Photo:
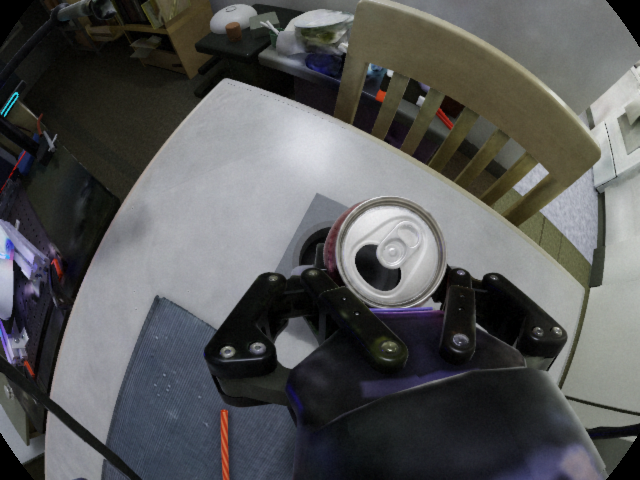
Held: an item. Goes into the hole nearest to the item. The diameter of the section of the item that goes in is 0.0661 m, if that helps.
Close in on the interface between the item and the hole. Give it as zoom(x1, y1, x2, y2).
zoom(240, 170, 440, 370)
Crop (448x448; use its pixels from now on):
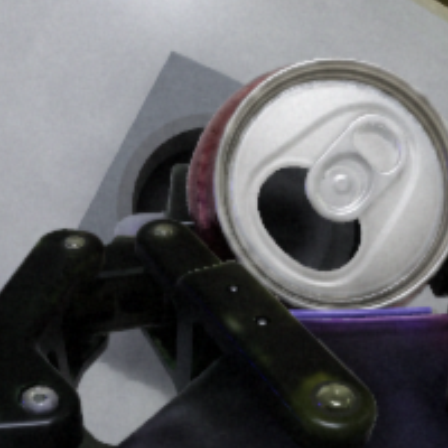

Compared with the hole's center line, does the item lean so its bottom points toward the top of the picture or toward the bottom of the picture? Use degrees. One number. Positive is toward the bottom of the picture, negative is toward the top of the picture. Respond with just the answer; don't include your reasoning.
-2

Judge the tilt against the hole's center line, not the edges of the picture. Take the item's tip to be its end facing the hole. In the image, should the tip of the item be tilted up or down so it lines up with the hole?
down

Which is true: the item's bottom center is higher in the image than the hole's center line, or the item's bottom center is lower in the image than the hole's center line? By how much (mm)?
lower, 10.9 mm

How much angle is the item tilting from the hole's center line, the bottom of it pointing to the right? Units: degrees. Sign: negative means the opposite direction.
4

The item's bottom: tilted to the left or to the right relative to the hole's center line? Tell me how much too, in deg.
right, 4°

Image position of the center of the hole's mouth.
(213, 204)

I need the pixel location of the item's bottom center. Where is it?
(274, 229)

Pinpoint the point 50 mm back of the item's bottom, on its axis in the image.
(293, 217)

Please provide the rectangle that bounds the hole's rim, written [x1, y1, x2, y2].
[132, 127, 291, 285]

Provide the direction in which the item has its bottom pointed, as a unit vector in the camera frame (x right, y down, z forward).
[0.04, 0.20, 0.98]

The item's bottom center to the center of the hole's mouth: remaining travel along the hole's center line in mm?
Can't tell exactly when looking along the axis: probably 0 to 13 mm. A look from the side would help.

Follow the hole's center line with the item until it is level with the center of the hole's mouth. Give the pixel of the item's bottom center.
(273, 230)

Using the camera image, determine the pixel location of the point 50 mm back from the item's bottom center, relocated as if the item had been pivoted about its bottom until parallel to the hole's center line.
(303, 212)
